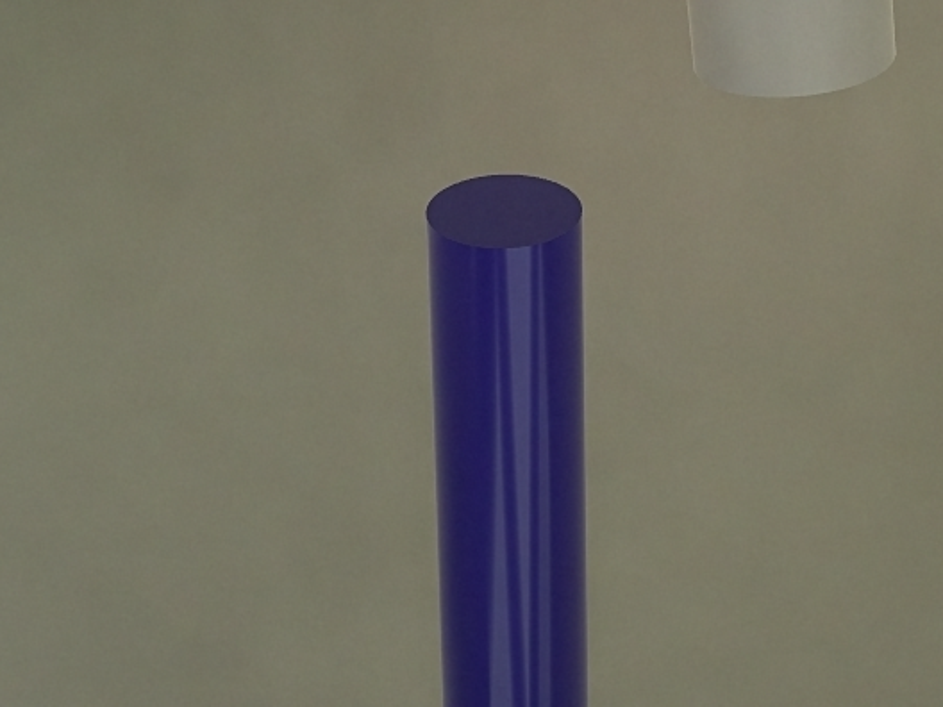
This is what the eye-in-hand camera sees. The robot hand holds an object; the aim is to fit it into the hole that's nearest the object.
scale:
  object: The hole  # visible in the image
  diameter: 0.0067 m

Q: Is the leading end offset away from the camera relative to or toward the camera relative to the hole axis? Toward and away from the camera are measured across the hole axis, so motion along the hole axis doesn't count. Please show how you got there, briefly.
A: Leading end at (504, 210), hole at (794, 58)
Gap along the axis ≈ 2.4 mm
Pushed straight in, it lands at (496, 152)
Its miss has a component of 61.9 px toward the camera
Scale that way ≈ 9.5 px/mm
Offset = 61.9 / 9.5 = 6.5 mm
So: toward
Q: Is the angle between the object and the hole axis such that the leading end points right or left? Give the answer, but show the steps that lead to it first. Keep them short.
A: Leading end at (504, 210)
20 mm back along its center line: (514, 631)
If it were straight, that would be at (563, 647)
The difference has a component of 49.9 px left
At about 23.93 px/mm, that's 49.9 / 23.93 = 2.1 mm
Its back end leans asin(2.1 / 20) = 6° that way, so its leading end points right
So: right
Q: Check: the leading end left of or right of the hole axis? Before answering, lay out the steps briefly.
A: Leading end at (504, 210), hole at (794, 58)
Gap along the axis ≈ 2.4 mm
Pushed straight in, it lands at (496, 152)
Its miss has a component of 305.9 px left
Scale that way ≈ 25.48 px/mm
Offset = 305.9 / 25.48 = 12.0 mm
So: left
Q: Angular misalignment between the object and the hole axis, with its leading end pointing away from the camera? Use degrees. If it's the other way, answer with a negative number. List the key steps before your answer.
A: Leading end at (504, 210)
20 mm back along its center line: (514, 631)
If it were straight, that would be at (563, 647)
The difference has a component of 18.1 px away from the camera
At about 14.63 px/mm, that's 18.1 / 14.63 = 1.2 mm
Its back end leans asin(1.2 / 20) = 3° that way, so its leading end points toward the camera
So: -3
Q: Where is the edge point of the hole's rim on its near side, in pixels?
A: (803, 89)
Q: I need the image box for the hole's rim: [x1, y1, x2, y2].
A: [710, 28, 877, 90]
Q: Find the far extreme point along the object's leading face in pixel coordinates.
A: (506, 174)
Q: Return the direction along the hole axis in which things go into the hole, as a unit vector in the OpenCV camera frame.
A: [-0.11, -0.94, -0.33]
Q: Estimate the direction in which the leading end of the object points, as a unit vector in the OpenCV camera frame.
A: [-0.01, -0.92, -0.39]
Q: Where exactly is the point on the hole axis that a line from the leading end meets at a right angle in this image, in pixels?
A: (798, 112)
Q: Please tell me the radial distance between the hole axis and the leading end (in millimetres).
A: 13.7 mm
